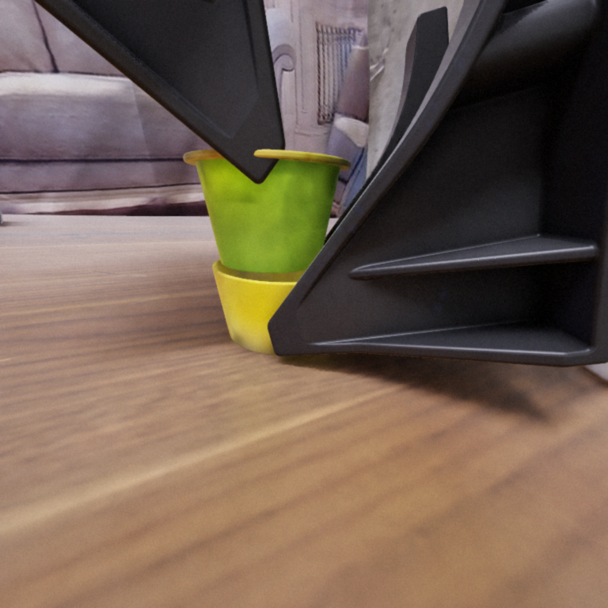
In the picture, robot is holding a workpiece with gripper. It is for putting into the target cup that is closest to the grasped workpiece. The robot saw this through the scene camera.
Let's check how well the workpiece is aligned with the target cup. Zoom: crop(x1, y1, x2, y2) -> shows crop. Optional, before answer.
crop(150, 90, 450, 390)
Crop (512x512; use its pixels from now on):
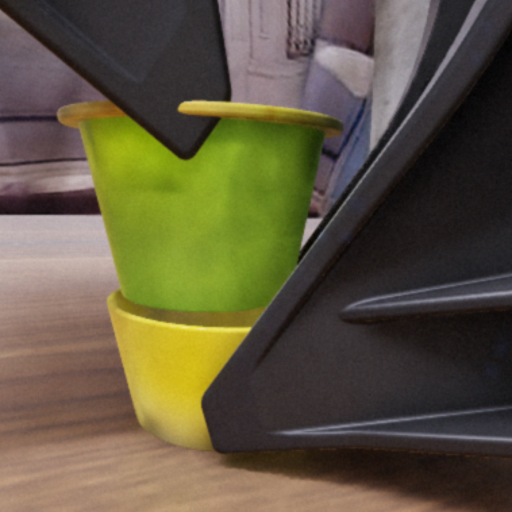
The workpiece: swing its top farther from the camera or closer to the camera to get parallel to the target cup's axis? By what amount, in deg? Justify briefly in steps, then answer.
If it were straight, the workpiece would be seen about 77° from end-on
It's seen about 77° from end-on
Its top leans 77 - 77 = 0°
Answer: 0 degrees
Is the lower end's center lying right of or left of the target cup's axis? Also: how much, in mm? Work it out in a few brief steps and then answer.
Lower end at [208, 290], target cup at [225, 297]
Gap along the axis ≈ 0.7 mm
Pushed straight in, it lands at [208, 293]
Its miss has a component of 17.8 px left
Scale that way ≈ 4.34 px/mm
Offset = 17.8 / 4.34 = 4.1 mm
Answer: 4.1 mm left
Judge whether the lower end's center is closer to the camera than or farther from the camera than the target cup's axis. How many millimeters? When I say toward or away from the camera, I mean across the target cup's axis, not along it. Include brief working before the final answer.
Lower end at [208, 290], target cup at [225, 297]
Gap along the axis ≈ 0.7 mm
Pushed straight in, it lands at [208, 293]
Its miss has a component of 3.2 px farther from the camera
Scale that way ≈ 0.99 px/mm
Offset = 3.2 / 0.99 = 3.2 mm
Answer: 3.2 mm farther
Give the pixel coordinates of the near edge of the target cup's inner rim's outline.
[227, 329]
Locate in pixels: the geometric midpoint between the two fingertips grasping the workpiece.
[216, 143]
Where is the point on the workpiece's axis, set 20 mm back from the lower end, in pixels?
[206, 200]
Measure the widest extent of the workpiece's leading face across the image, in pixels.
170
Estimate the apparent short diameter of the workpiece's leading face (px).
39
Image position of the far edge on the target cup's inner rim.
[224, 276]
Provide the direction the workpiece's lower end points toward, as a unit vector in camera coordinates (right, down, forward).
[-0.03, 0.93, 0.37]
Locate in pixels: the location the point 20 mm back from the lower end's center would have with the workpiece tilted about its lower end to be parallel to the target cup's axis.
[208, 200]
